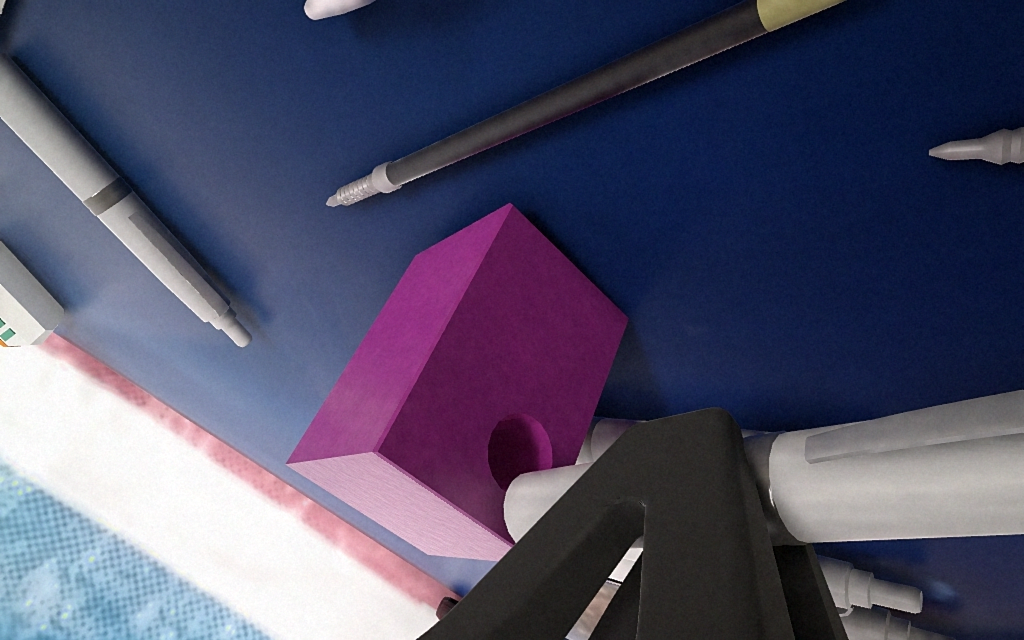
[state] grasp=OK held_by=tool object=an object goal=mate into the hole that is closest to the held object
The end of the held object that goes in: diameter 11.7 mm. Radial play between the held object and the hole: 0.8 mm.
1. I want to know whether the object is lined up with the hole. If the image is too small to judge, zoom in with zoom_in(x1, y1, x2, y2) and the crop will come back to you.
zoom_in(350, 280, 710, 640)
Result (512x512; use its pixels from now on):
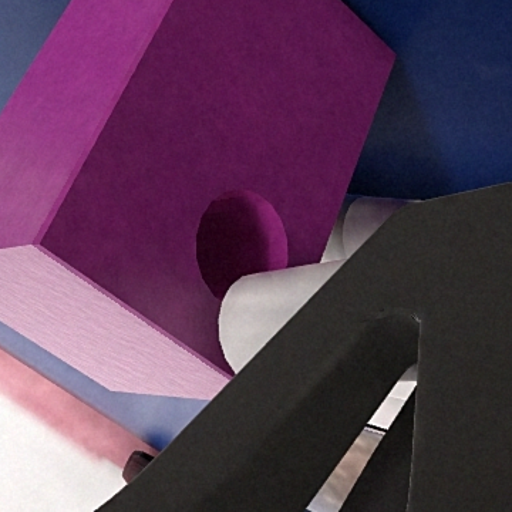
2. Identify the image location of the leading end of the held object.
(258, 328)
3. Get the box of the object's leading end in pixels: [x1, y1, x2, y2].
[218, 274, 296, 384]
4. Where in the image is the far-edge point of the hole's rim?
(288, 247)
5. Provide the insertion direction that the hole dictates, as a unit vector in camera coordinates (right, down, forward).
[-0.62, 0.21, 0.75]
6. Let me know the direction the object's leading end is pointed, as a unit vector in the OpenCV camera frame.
[-0.66, 0.27, 0.70]
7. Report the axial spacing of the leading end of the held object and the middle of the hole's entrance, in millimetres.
2.2
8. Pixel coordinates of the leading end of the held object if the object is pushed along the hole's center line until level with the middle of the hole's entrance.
(245, 328)
